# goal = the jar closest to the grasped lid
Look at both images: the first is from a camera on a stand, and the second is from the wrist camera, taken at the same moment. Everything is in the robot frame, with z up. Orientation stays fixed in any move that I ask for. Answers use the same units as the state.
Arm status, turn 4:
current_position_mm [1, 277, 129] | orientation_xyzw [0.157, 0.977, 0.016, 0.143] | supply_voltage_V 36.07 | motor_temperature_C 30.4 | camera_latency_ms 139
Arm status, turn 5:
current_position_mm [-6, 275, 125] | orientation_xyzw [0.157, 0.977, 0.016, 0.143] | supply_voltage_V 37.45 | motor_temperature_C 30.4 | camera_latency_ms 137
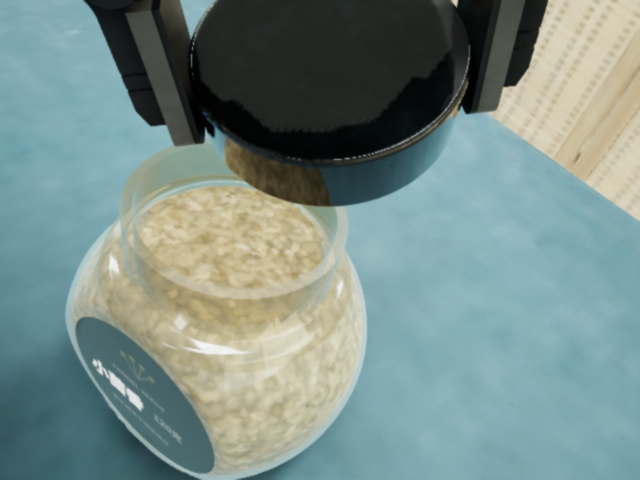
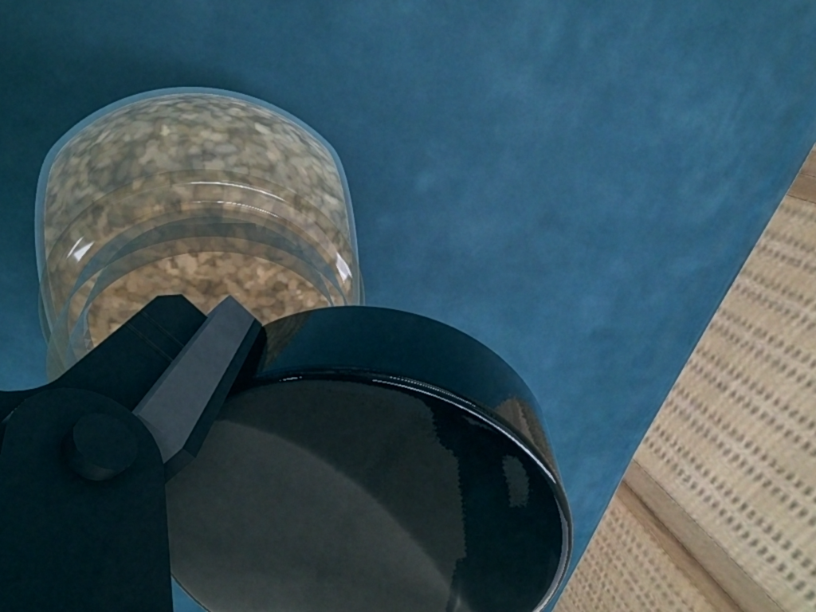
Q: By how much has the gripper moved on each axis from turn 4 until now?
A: [-7, -2, -4]
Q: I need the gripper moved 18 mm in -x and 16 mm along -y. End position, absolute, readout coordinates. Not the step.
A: [-24, 259, 125]
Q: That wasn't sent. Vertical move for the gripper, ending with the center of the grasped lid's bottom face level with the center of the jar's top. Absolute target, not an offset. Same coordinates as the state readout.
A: [-6, 275, 98]
